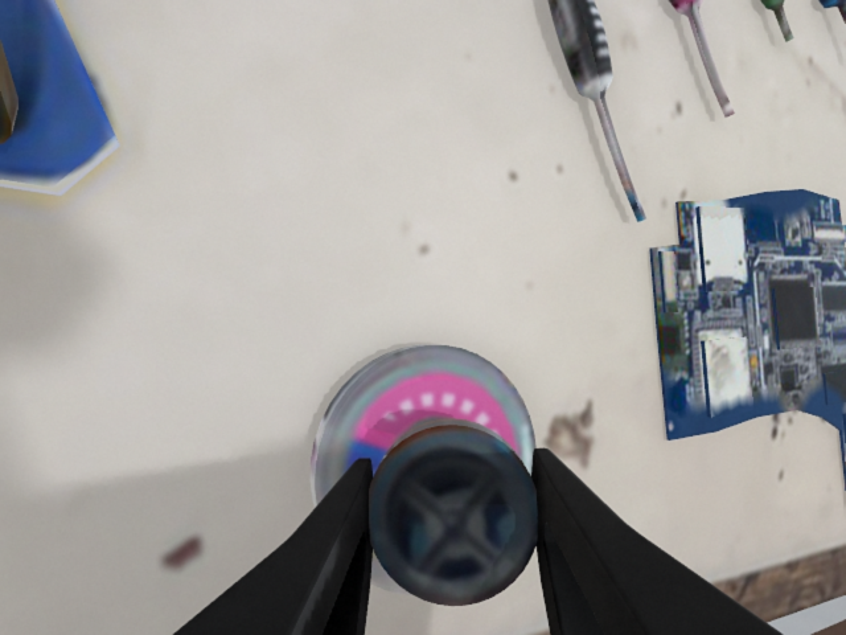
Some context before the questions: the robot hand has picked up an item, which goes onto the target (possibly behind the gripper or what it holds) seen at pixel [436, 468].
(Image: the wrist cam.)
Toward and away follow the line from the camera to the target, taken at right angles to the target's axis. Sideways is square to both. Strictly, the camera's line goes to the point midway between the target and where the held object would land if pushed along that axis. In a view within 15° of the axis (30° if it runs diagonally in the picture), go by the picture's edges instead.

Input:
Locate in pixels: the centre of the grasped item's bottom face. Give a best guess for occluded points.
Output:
(451, 501)

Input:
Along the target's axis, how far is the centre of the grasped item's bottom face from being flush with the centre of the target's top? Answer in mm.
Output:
8.1 mm

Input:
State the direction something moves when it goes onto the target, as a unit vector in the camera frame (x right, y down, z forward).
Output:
[-0.37, 0.05, 0.93]

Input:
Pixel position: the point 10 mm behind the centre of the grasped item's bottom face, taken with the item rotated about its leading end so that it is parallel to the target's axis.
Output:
(472, 514)

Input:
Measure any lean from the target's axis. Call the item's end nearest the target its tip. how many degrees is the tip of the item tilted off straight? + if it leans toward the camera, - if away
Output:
-20°

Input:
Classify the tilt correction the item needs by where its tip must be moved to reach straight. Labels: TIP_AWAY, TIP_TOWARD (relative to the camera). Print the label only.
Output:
TIP_TOWARD

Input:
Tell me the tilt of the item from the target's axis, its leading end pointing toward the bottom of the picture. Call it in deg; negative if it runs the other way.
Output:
-13

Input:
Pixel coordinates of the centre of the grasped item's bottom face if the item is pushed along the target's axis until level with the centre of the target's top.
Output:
(437, 492)

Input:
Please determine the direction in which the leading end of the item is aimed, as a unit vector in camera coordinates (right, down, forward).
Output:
[0.04, 0.04, 1.00]

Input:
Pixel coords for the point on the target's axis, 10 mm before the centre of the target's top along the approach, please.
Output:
(454, 477)

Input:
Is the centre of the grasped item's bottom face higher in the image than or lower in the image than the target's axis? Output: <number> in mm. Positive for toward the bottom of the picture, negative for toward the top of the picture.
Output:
+4.6
